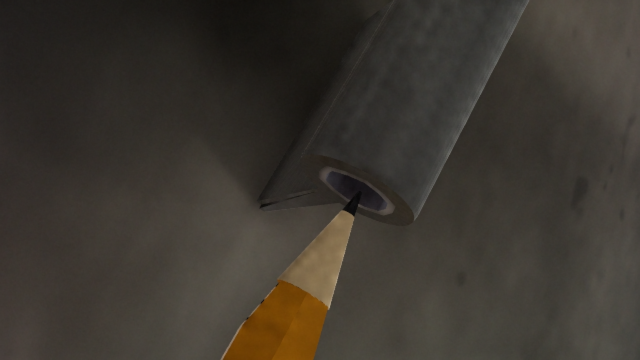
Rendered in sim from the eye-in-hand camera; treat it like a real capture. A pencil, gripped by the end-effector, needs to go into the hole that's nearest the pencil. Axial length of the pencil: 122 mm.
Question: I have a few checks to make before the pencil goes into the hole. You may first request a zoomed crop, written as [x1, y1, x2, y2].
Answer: [200, 40, 520, 360]
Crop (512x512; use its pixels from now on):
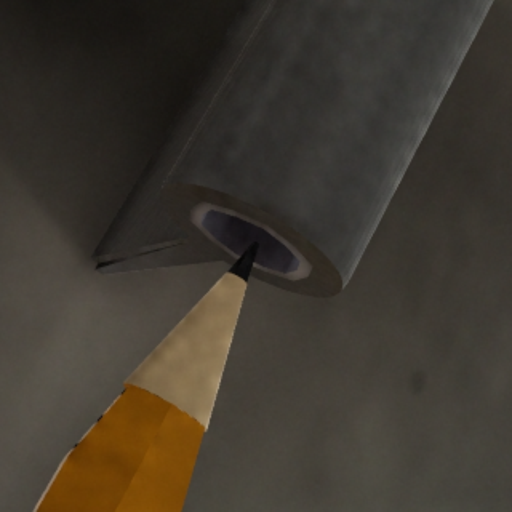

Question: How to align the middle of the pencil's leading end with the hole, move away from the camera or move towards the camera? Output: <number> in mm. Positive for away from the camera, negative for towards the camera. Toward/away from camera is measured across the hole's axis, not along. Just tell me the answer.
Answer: 3.6

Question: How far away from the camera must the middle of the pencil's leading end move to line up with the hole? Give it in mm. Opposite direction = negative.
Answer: 3.6
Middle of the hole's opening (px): (249, 242)
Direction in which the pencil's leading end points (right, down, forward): [0.48, -0.83, 0.29]
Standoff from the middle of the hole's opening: 1.0 mm
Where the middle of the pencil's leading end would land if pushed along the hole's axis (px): (264, 229)
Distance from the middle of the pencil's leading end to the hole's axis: 3.6 mm
